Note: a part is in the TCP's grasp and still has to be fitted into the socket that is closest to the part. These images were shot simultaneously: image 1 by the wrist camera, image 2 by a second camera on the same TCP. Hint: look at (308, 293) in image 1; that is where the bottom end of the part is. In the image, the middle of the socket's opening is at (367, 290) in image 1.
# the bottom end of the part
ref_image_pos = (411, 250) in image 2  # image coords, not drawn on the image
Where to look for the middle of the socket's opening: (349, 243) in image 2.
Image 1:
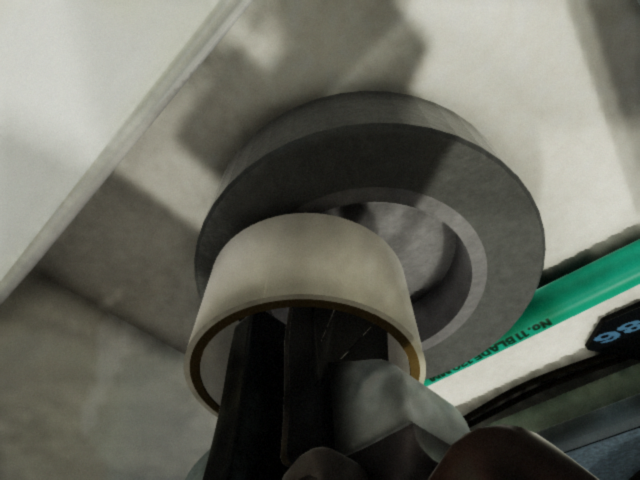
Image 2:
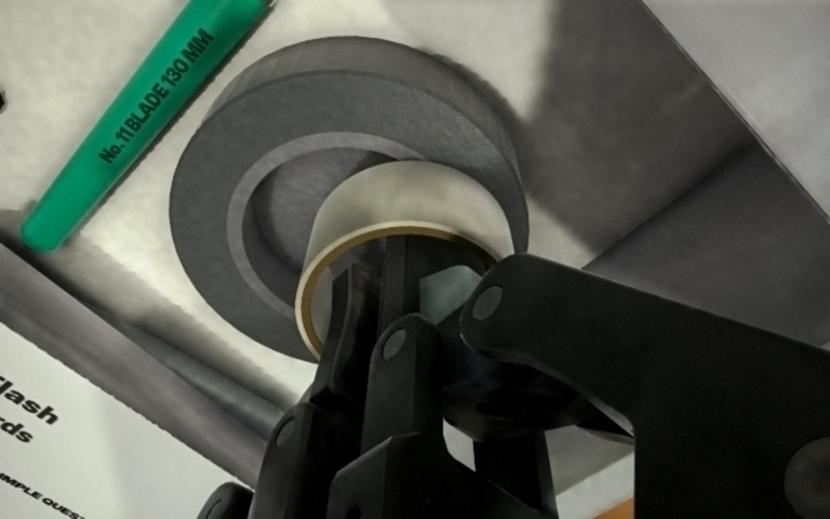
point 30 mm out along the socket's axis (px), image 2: (335, 334)
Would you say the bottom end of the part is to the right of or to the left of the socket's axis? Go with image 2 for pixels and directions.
right
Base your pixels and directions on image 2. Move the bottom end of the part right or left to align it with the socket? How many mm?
left, 14 mm
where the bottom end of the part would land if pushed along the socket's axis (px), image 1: (308, 287)
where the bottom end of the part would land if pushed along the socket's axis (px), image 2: (411, 244)
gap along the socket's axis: 2 mm
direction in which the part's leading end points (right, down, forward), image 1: [0.00, -0.60, 0.80]
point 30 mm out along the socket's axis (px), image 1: (383, 405)
